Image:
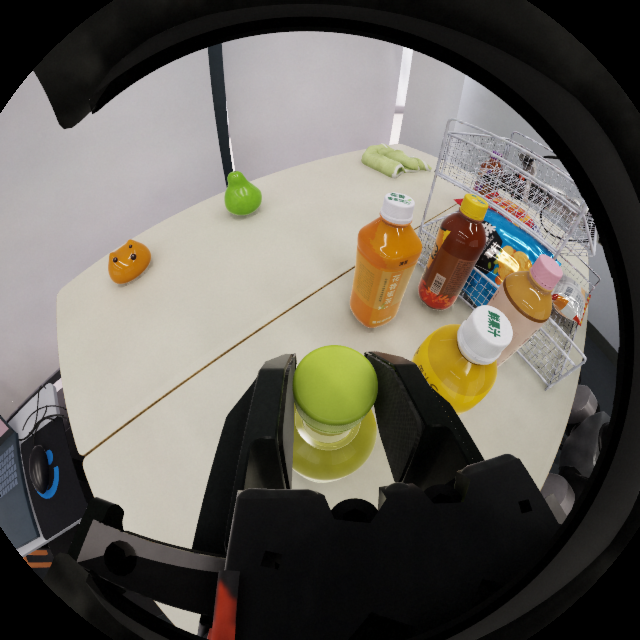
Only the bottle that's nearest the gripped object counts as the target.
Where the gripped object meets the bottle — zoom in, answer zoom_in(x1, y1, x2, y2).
zoom_in(260, 310, 390, 440)
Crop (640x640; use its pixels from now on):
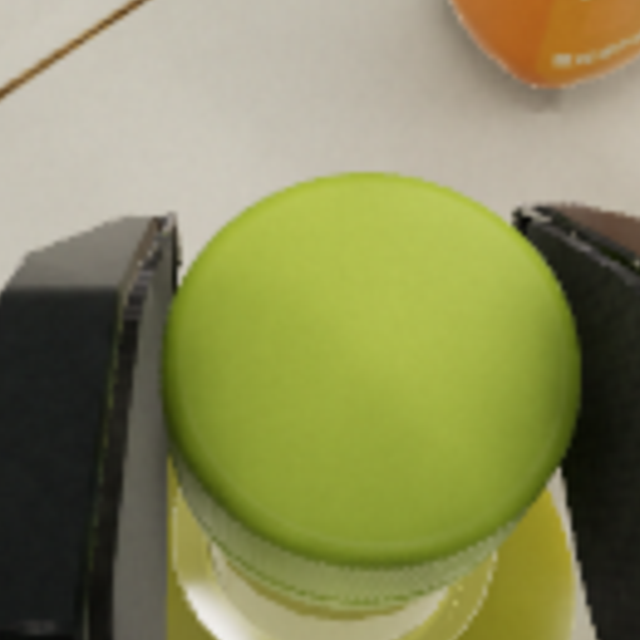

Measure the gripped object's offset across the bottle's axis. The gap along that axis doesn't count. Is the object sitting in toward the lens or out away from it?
out

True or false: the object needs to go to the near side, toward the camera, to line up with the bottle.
True

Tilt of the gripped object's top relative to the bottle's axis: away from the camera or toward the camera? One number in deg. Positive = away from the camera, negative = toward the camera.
-2.9
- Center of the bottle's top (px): (344, 483)
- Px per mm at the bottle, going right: 11.8
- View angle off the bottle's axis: 17.0 degrees
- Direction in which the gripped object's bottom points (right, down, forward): [-0.03, 0.54, 0.84]
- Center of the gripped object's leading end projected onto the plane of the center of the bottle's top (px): (350, 461)
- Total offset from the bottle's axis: 0.0020 m
